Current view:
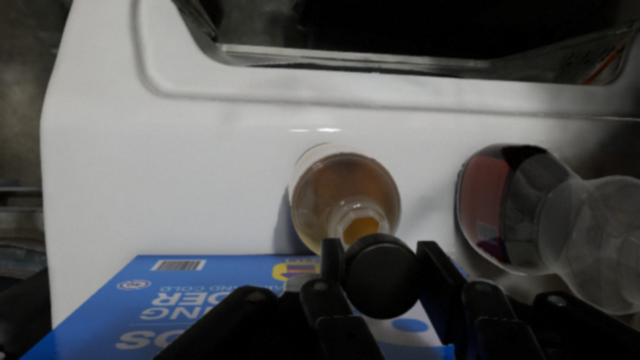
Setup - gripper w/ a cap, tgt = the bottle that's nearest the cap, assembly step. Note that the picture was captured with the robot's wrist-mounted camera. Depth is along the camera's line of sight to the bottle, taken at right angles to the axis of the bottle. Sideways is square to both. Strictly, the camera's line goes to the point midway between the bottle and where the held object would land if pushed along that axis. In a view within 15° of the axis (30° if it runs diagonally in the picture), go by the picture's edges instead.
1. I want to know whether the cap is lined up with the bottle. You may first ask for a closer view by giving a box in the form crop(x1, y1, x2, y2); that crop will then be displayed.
crop(270, 170, 440, 340)
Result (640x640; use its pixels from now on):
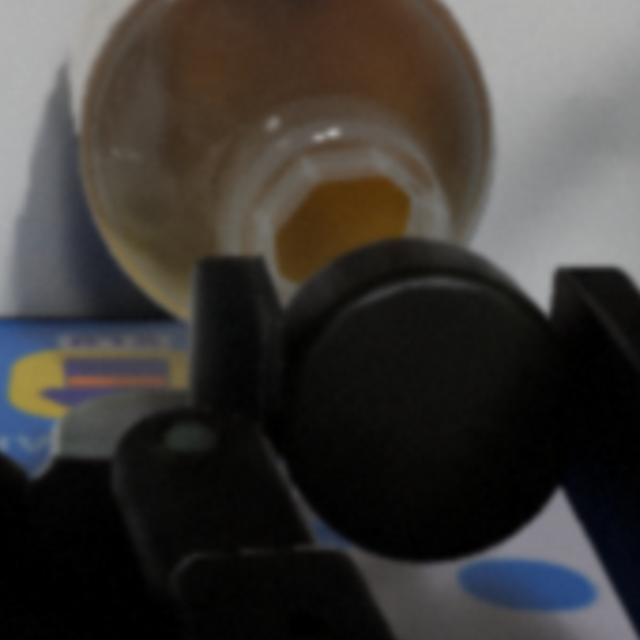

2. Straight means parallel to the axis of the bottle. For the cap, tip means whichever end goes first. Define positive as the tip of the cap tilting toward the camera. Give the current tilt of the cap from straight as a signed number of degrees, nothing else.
-4.5

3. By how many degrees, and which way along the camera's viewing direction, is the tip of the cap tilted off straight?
4.5° away from the camera

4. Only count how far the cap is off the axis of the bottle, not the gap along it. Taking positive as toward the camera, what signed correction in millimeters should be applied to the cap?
+3 mm

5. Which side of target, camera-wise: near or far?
Far.

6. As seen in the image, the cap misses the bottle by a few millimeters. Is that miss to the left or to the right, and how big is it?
To the left, 2 mm

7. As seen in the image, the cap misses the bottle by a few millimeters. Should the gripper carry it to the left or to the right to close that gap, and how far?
To the right, 2 mm

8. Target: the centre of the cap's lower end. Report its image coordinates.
(407, 380)

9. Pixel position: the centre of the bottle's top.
(359, 259)

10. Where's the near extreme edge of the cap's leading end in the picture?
(335, 255)

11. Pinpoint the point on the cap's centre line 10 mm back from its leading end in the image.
(425, 409)

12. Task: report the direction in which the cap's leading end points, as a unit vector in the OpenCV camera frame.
[-0.04, -0.07, 1.00]

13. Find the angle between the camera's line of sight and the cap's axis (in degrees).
18.9 deg

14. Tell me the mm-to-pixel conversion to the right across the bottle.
8.2

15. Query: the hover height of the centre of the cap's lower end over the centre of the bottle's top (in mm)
32 mm

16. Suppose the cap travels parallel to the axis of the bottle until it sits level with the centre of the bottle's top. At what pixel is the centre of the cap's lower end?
(355, 286)

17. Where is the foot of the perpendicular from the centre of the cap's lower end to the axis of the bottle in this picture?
(412, 348)
